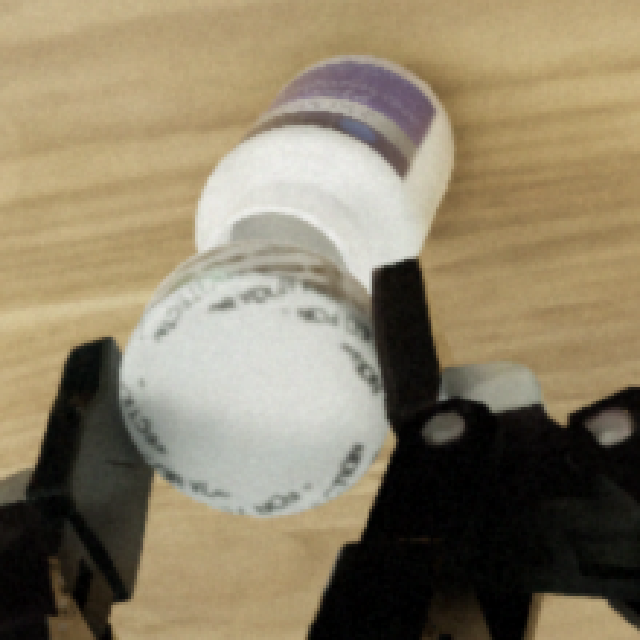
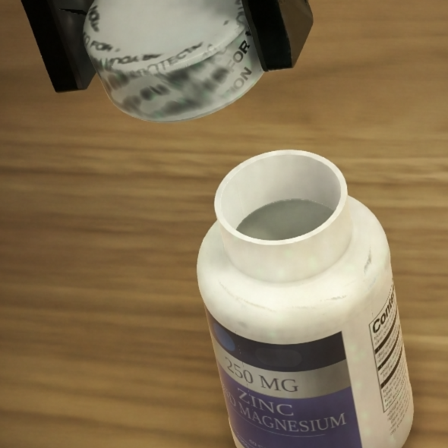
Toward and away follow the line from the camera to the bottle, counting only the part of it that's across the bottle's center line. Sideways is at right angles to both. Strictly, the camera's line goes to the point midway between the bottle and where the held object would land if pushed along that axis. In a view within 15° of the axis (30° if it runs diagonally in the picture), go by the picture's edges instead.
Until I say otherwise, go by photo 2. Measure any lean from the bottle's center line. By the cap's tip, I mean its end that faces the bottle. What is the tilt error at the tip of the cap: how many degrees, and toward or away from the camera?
3° toward the camera
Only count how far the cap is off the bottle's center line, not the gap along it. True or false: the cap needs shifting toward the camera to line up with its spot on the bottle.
False
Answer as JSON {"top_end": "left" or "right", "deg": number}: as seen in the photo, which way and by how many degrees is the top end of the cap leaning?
{"top_end": "left", "deg": 8}
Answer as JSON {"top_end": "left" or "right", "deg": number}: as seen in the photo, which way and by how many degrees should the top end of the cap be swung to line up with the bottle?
{"top_end": "right", "deg": 8}
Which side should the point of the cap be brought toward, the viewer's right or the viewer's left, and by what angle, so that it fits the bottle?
The viewer's left, 8°
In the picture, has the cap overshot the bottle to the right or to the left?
It has overshot to the left.
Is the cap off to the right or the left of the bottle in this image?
The left
